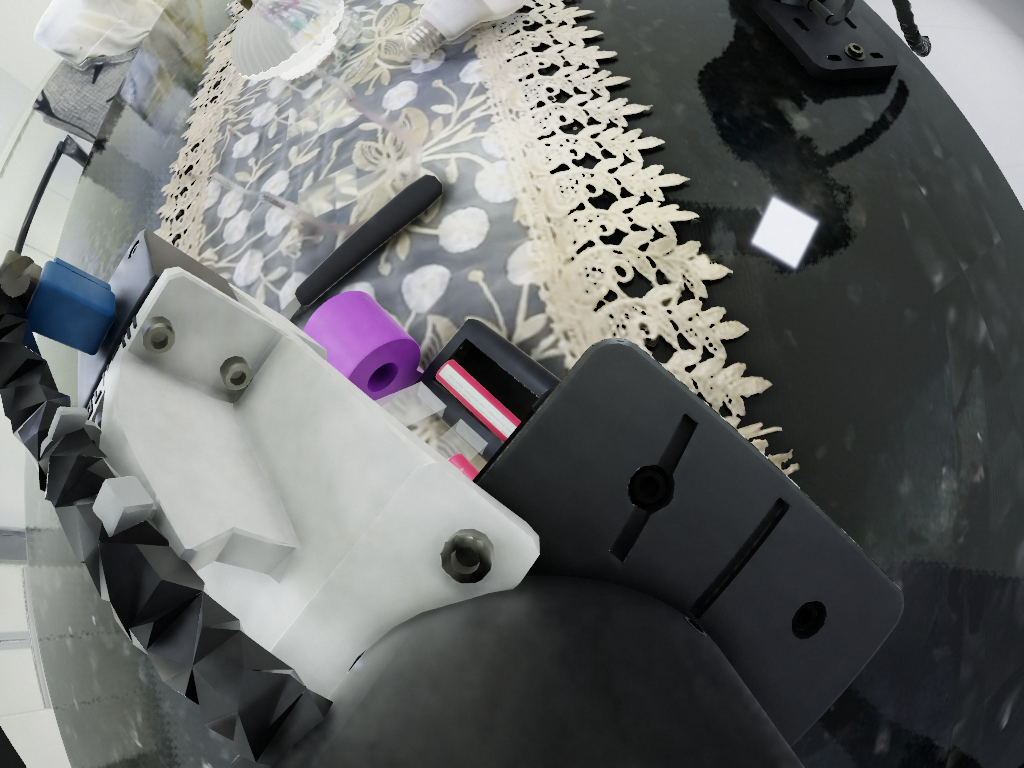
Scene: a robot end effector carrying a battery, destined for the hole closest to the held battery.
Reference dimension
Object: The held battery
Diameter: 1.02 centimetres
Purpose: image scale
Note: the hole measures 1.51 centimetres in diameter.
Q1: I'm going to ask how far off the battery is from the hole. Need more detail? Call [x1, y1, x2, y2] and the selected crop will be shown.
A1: [340, 330, 520, 510]
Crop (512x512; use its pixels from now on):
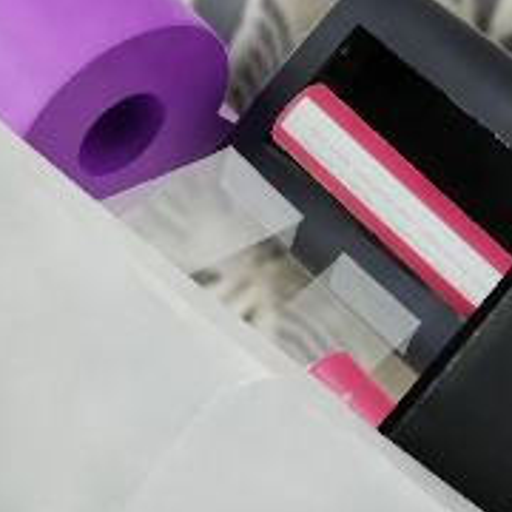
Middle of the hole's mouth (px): (122, 134)
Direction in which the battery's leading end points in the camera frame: [-0.68, -0.65, 0.34]

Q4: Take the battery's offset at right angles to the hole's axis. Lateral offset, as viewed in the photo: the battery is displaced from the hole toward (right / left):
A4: Left

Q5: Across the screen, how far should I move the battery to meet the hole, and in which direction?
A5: 3 mm to the right

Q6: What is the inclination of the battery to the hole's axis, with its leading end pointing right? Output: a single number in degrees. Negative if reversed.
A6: 0
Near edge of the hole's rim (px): (103, 112)

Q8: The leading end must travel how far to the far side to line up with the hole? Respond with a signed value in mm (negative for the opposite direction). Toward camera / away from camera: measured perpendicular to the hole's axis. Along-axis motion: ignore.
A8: 7
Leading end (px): (308, 372)

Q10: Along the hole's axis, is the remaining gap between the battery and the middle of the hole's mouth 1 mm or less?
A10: No
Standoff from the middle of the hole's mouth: 47 mm
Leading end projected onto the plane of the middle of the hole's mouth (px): (87, 128)
